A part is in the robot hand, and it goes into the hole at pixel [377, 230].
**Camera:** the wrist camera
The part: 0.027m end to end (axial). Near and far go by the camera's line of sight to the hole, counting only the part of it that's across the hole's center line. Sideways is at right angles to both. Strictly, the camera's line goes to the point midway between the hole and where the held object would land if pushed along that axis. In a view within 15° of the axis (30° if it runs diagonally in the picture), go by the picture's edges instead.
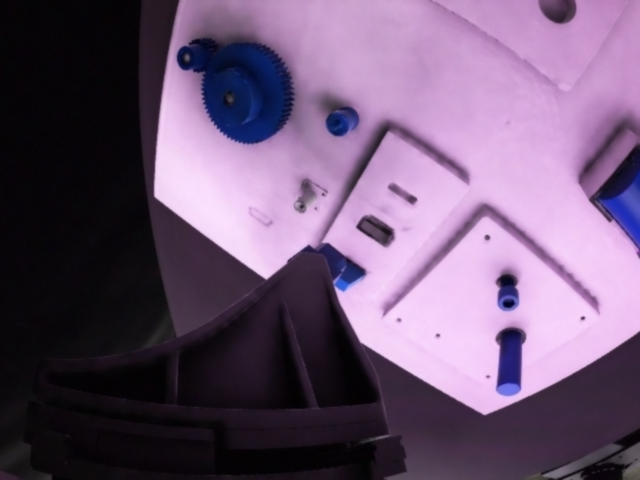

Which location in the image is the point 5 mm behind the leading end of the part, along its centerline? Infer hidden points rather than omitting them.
(328, 259)
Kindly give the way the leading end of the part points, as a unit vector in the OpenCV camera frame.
[0.56, -0.42, 0.71]
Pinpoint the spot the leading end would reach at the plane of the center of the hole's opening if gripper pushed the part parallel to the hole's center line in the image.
(355, 222)
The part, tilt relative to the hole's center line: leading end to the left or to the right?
right
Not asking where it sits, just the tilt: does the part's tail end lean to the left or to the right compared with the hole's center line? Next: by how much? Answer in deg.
left, 11°
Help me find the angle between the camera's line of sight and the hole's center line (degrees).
36°
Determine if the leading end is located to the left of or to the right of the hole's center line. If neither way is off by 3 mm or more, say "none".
left
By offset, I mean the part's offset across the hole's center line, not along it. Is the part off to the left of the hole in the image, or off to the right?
It's off to the left.
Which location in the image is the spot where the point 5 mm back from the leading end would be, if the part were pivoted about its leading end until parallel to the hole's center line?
(329, 261)
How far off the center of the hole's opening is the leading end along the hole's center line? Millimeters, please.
33 mm
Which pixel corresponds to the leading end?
(333, 255)
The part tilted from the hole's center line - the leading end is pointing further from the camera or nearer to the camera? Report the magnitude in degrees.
further, 1°
